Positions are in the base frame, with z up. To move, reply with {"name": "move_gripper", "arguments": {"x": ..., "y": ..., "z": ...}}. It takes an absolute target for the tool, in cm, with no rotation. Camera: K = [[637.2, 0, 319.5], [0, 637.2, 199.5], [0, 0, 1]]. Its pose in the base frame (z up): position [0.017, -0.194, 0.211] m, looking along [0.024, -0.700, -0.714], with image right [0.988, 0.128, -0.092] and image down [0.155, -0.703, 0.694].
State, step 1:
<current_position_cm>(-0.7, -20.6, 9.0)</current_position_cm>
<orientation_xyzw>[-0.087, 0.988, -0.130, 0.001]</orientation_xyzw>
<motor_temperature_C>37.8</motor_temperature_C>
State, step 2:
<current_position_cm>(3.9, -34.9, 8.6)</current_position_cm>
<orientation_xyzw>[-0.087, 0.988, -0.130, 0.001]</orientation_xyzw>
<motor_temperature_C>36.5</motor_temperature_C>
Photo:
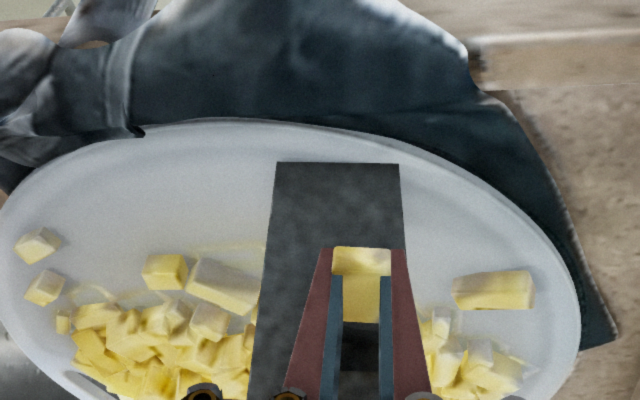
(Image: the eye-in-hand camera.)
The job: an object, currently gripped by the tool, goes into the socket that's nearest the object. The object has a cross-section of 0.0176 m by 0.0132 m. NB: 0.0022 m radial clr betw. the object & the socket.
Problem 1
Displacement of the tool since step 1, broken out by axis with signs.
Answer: (4.6, -14.3, -0.4)
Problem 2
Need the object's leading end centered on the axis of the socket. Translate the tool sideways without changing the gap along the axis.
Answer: {"name": "move_gripper", "arguments": {"x": 3.9, "y": -34.9, "z": 9.5}}
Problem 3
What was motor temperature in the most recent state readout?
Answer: 36.5 C
